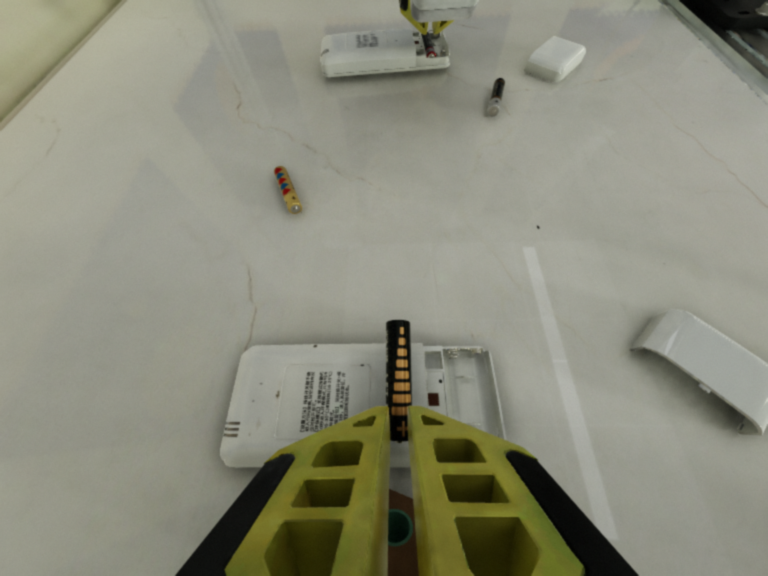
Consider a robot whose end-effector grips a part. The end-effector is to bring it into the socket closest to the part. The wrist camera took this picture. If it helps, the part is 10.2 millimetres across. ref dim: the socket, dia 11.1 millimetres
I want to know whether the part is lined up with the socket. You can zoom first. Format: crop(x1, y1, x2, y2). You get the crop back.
crop(300, 306, 570, 576)
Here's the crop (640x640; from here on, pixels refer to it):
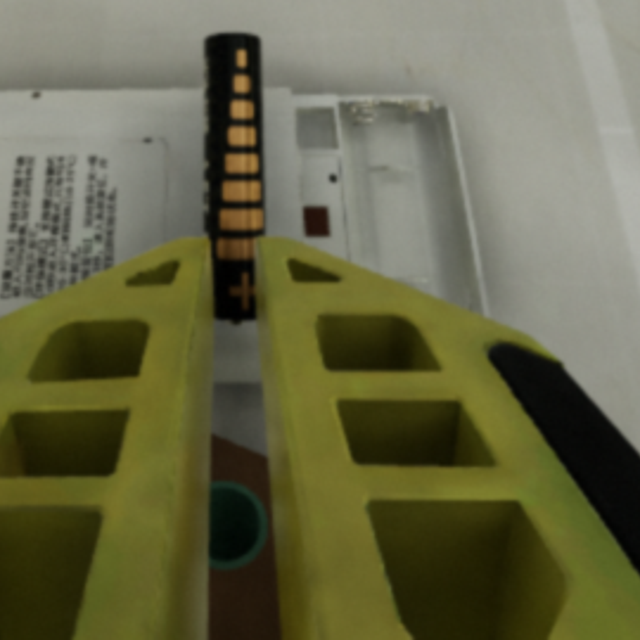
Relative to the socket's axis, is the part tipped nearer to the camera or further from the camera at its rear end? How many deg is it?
24.4° further
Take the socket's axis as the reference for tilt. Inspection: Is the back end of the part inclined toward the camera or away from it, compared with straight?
The back end is inclined 24.4° away from the camera.
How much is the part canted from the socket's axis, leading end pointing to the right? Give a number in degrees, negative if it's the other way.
-0.8
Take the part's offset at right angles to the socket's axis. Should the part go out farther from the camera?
No
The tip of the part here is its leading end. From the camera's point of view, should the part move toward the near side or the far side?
Toward the near side.
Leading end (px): [235, 322]
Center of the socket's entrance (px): [223, 522]
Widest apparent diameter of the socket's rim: 74 px
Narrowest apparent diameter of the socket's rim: 72 px
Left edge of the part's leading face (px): [203, 322]
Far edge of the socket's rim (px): [223, 487]
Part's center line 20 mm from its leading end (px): [234, 185]
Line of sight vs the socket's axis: 41.4°
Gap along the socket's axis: 0.0292 m
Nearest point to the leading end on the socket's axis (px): [220, 345]
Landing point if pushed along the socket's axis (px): [238, 492]
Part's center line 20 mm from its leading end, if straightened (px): [233, 199]
